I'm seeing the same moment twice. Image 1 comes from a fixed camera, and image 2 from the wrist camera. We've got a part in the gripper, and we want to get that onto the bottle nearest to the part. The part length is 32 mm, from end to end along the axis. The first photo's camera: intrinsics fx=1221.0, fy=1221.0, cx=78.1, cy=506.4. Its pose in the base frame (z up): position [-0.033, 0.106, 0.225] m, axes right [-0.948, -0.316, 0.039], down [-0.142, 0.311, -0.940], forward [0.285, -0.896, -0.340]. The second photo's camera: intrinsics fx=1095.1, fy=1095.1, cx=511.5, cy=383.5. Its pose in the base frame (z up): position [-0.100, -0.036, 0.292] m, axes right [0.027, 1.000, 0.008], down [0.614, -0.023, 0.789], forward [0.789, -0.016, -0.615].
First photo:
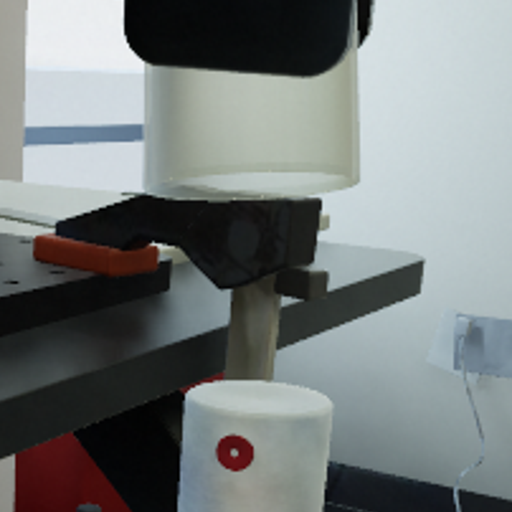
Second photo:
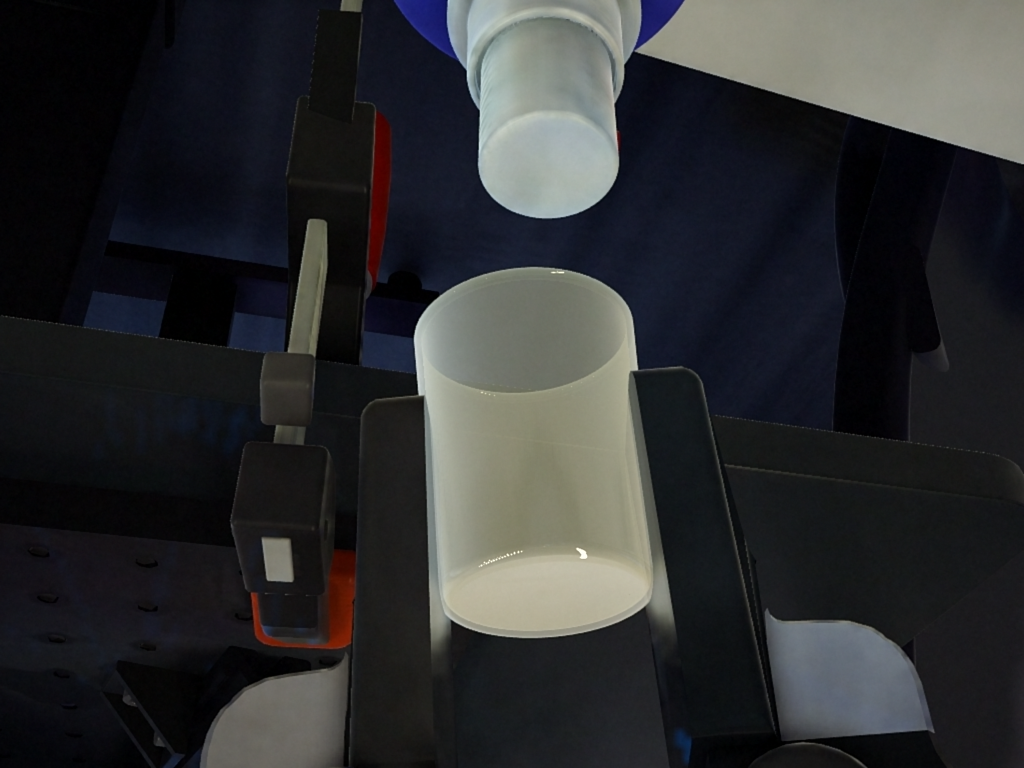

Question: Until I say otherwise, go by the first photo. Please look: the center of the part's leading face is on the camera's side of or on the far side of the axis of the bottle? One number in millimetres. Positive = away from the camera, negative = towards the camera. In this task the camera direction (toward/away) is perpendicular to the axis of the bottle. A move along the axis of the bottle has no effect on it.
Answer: 4

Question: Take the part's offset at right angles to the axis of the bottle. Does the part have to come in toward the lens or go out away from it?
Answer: in

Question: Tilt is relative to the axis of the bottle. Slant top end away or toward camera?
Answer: away

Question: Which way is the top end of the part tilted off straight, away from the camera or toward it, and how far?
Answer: Toward the camera, 3 degrees

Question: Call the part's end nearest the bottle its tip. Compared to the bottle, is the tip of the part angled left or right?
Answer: Right.

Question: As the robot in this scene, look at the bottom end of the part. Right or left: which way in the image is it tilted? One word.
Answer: right

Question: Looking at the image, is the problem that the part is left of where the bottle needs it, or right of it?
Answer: It's left of it.

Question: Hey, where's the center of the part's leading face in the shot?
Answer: (250, 185)

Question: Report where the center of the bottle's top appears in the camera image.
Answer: (259, 395)

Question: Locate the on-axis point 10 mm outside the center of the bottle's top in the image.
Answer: (267, 310)

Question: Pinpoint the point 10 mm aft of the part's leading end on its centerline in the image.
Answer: (249, 92)

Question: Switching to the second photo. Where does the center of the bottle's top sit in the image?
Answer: (548, 169)

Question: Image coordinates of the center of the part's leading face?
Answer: (523, 336)

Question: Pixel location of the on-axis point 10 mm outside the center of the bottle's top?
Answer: (551, 227)

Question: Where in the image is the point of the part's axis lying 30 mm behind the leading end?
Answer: (547, 586)

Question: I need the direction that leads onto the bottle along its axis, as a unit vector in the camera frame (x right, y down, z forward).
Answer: [-0.01, -0.79, 0.61]

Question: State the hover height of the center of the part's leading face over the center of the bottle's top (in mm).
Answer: 23 mm

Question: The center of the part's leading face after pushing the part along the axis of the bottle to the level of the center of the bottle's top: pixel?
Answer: (521, 193)

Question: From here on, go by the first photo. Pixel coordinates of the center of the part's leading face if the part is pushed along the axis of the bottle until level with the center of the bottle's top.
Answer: (233, 385)

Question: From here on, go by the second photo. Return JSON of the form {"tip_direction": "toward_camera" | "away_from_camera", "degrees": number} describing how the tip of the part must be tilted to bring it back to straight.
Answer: {"tip_direction": "away_from_camera", "degrees": 5}

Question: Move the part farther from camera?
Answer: No

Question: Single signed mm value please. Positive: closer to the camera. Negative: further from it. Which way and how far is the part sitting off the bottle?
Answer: -4
